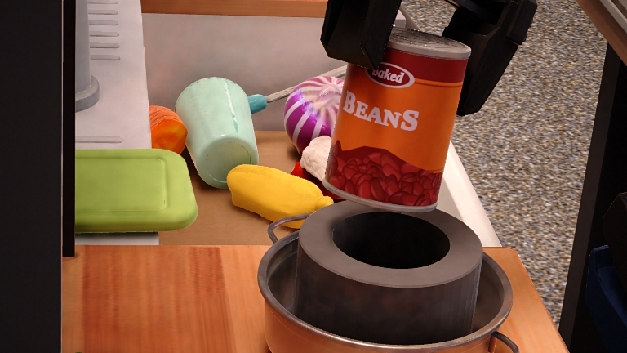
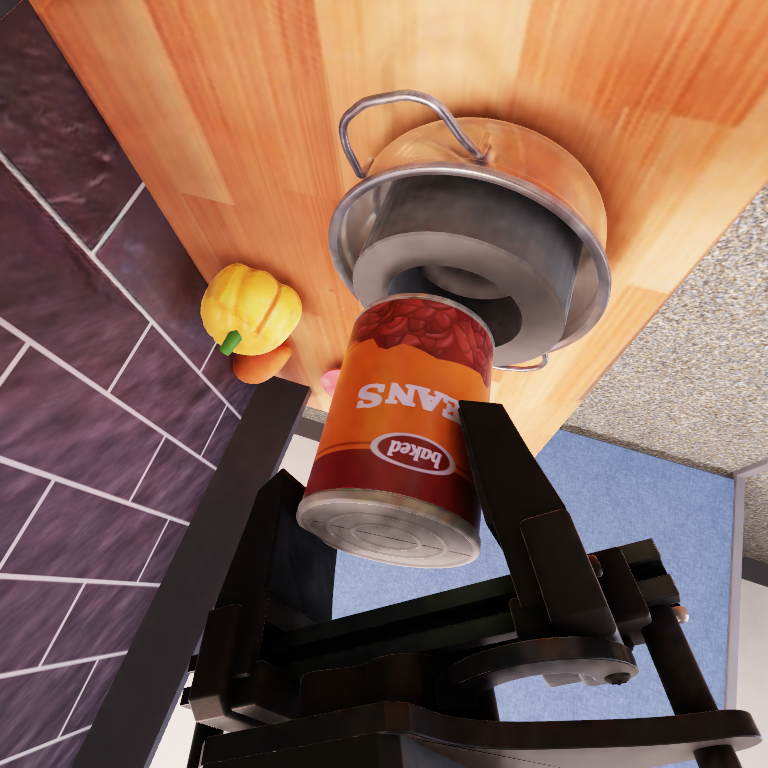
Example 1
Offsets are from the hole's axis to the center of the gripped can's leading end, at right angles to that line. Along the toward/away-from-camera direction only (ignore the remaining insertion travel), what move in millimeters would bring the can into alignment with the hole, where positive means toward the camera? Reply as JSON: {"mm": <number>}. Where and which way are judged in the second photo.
{"mm": -3.4}
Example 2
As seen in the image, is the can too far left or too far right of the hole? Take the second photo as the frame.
Too far left
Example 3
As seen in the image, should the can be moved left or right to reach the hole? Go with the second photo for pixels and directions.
Right
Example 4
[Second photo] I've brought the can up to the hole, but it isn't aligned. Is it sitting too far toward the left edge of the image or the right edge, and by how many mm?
The left edge, 5.8 mm
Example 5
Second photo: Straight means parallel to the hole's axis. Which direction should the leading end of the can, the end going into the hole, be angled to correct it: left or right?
right
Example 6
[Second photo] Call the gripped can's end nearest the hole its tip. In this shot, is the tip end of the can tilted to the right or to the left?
It's tilted to the left.
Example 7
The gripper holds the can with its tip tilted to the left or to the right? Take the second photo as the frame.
The tip is tilted to the left.
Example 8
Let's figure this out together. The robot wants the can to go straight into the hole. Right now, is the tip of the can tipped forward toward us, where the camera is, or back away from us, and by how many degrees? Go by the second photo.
Back away from us, 12 degrees.
